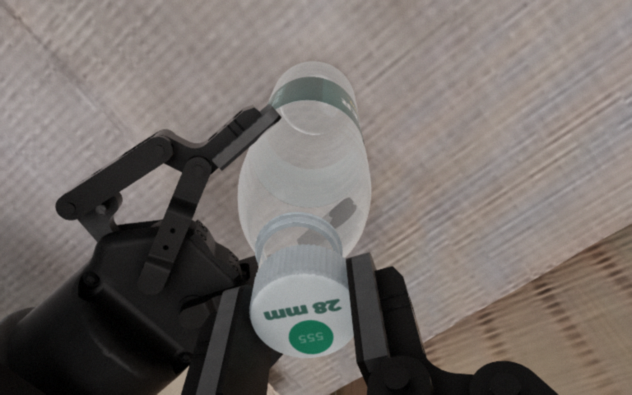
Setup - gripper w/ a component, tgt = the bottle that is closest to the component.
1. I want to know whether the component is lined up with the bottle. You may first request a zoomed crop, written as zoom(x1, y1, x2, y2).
zoom(200, 170, 410, 380)
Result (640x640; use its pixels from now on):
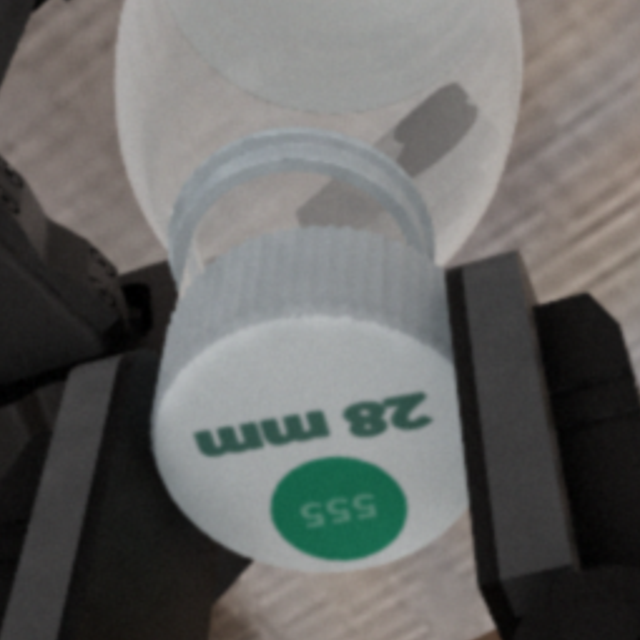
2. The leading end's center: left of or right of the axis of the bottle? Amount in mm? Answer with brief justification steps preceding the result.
Leading end at [325, 358], bottle at [293, 331]
Gap along the axis ≈ 15.4 mm
Pushed straight on, it lands at [332, 269]
Its miss has a component of 33.3 px right
Scale that way ≈ 9.28 px/mm
Offset = 33.3 / 9.28 = 3.6 mm
Final answer: Right, 3.6 mm
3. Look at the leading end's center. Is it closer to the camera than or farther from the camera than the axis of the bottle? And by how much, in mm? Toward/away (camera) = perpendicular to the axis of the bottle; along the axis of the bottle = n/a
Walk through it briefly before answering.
Leading end at [325, 358], bottle at [293, 331]
Gap along the axis ≈ 15.4 mm
Pushed straight on, it lands at [332, 269]
Its miss has a component of 65.7 px closer to the camera
Scale that way ≈ 7.67 px/mm
Offset = 65.7 / 7.67 = 8.6 mm
Final answer: Closer, 8.6 mm
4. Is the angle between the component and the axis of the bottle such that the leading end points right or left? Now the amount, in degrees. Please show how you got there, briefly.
Leading end at [325, 358]
10 mm back along its center line: [321, 427]
If it were straight, that would be at [320, 427]
The difference has a component of 1.0 px right
At about 11.07 px/mm, that's 1.0 / 11.07 = 0.1 mm
Its back end leans asin(0.1 / 10) = 1° that way, so its leading end points left
Final answer: Left, 1°
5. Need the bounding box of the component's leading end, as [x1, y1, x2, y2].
[165, 223, 484, 481]
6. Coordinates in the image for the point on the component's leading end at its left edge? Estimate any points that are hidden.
[165, 344]
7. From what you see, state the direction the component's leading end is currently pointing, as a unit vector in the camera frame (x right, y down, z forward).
[0.02, -0.44, 0.90]
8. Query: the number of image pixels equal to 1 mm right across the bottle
9.2
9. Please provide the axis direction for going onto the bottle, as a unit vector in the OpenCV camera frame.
[0.03, -0.44, 0.90]
